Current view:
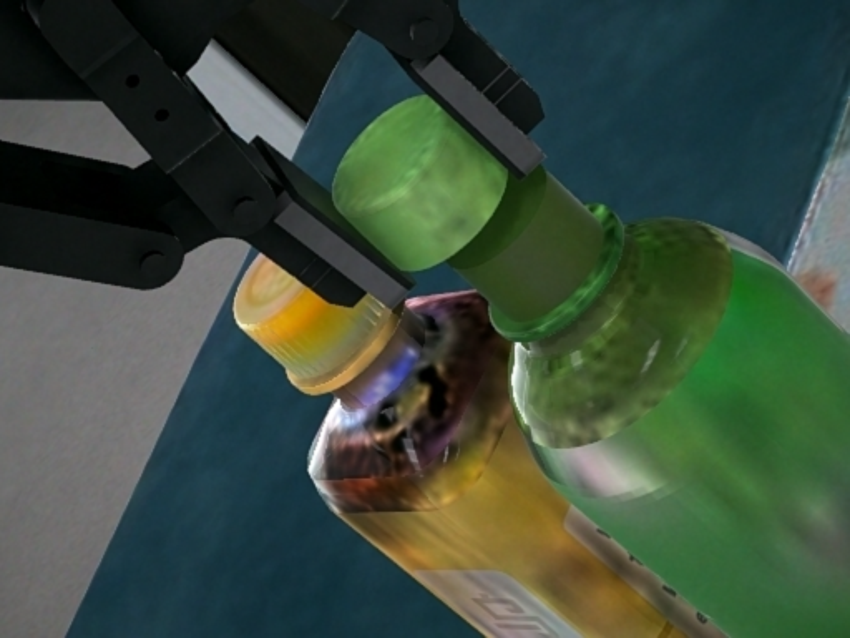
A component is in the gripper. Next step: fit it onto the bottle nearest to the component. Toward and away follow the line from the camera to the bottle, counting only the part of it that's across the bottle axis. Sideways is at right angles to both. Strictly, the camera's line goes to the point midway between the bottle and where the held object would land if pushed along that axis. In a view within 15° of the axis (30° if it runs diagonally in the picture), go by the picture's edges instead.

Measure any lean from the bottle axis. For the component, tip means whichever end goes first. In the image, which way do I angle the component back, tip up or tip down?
Tip up
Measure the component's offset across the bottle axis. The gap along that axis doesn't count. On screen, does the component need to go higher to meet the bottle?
Yes
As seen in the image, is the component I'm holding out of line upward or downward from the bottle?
downward
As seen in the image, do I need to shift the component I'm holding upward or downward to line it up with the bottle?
upward
